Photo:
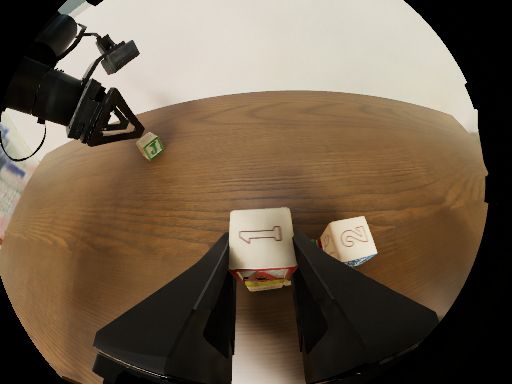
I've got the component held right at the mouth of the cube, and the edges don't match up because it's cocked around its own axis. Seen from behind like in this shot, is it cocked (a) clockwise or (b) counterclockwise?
a
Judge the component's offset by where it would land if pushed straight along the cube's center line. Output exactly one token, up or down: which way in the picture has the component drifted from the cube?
down
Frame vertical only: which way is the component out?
Toward the bottom
